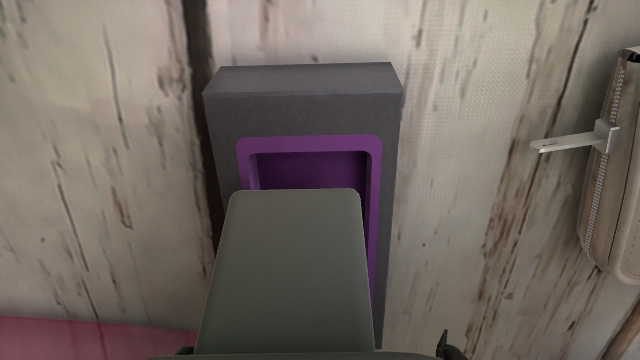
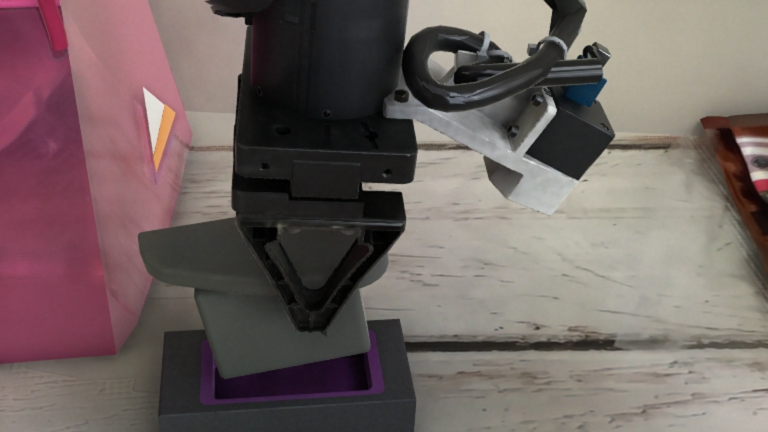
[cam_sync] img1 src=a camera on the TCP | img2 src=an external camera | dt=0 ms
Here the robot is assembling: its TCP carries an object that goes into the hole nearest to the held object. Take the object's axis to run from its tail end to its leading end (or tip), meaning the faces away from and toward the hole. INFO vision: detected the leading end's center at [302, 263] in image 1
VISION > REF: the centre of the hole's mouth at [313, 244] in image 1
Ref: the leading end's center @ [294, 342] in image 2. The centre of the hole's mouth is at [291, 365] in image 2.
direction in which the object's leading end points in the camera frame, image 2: [0.14, 0.79, 0.59]
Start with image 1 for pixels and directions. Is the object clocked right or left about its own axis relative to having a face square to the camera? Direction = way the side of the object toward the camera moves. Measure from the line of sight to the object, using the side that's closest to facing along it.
left
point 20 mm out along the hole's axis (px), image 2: [290, 333]
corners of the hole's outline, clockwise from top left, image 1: [245, 153], [372, 150], [365, 313], [268, 315]
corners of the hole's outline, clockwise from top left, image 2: [213, 342], [364, 333], [373, 389], [211, 399]
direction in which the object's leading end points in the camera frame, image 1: [0.00, -0.67, 0.74]
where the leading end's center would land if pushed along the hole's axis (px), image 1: [303, 240]
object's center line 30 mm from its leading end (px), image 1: [298, 354]
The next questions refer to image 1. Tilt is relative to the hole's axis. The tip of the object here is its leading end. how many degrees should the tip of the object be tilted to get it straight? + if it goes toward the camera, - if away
-10°
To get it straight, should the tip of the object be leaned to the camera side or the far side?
Lean it 10° to the far side.
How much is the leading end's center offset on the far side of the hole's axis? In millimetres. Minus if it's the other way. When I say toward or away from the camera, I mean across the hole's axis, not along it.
-2
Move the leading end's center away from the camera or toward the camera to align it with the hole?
away
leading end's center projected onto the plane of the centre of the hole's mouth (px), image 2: [295, 360]
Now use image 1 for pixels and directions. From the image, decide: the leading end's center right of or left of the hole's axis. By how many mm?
left, 4 mm
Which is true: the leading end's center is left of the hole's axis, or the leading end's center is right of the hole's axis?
left
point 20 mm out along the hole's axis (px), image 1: [311, 287]
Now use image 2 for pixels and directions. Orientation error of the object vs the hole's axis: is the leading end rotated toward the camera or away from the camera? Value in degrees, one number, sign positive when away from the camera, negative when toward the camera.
0
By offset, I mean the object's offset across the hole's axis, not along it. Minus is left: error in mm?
2 mm
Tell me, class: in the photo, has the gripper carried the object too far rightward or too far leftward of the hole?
It has carried it too far rightward.
